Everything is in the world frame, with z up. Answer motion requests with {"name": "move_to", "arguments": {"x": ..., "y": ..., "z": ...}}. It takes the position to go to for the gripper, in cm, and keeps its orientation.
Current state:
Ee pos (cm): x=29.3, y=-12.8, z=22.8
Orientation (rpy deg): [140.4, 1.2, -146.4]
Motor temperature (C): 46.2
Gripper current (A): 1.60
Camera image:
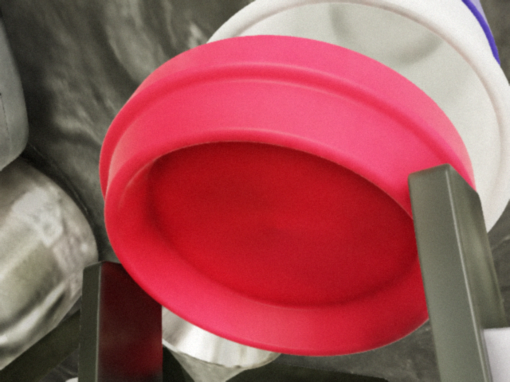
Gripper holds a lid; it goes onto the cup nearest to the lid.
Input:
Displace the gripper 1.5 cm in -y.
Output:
{"name": "move_to", "arguments": {"x": 29.3, "y": -14.3, "z": 22.8}}
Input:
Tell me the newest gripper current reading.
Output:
1.60 A
